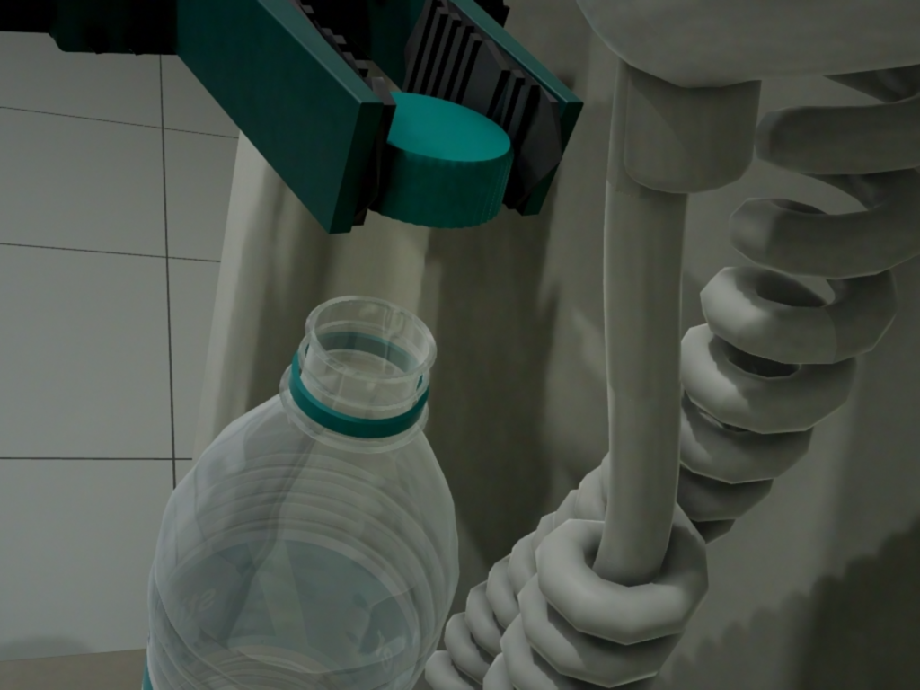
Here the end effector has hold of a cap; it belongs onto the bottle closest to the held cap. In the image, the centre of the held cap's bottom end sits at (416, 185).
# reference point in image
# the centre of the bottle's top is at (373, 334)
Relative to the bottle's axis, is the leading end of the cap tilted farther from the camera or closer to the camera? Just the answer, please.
Closer

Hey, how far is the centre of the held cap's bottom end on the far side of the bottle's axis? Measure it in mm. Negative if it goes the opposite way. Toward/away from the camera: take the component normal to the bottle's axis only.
-0.4
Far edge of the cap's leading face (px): (426, 153)
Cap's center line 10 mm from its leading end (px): (428, 135)
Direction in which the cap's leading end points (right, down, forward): [-0.23, 0.81, 0.54]
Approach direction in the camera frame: [-0.27, 0.77, 0.58]
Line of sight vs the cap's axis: 66 degrees
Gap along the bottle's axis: 35.9 mm
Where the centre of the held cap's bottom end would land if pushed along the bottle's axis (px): (374, 336)
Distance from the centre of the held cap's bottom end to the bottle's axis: 0.6 mm
